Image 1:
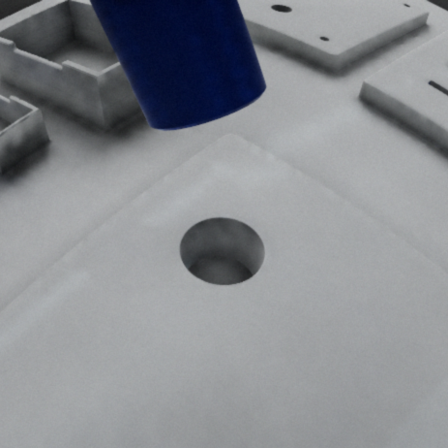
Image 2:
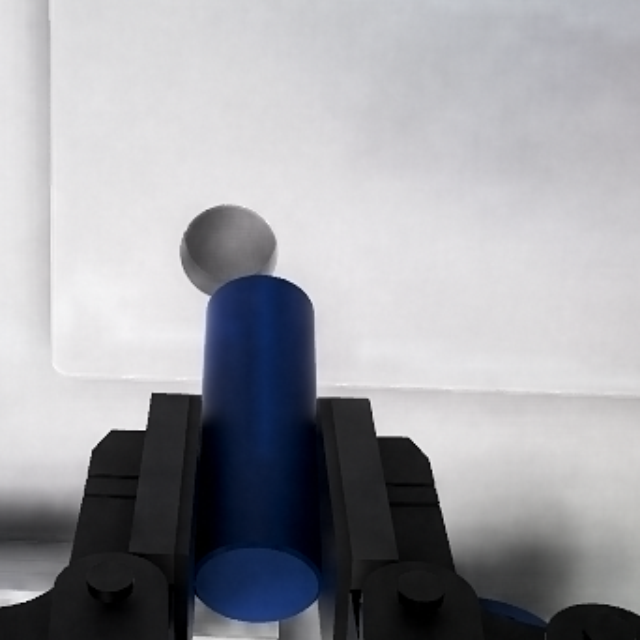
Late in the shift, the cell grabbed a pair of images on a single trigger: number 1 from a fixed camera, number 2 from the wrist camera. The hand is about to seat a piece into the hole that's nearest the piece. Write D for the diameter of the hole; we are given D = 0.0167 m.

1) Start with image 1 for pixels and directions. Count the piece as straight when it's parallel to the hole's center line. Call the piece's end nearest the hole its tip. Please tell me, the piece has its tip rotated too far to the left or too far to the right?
Too far to the right.
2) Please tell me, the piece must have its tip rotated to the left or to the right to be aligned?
To the left.
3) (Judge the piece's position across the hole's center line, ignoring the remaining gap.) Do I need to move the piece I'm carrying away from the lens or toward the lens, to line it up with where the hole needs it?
I need to move it away from the lens.
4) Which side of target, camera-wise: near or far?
Near.
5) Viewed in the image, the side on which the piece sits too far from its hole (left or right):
Left
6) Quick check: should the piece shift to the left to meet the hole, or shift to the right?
It should shift to the right.
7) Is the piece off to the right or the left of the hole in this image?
The left
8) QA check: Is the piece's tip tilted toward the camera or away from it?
The tip is tilted 17.1° toward the camera.
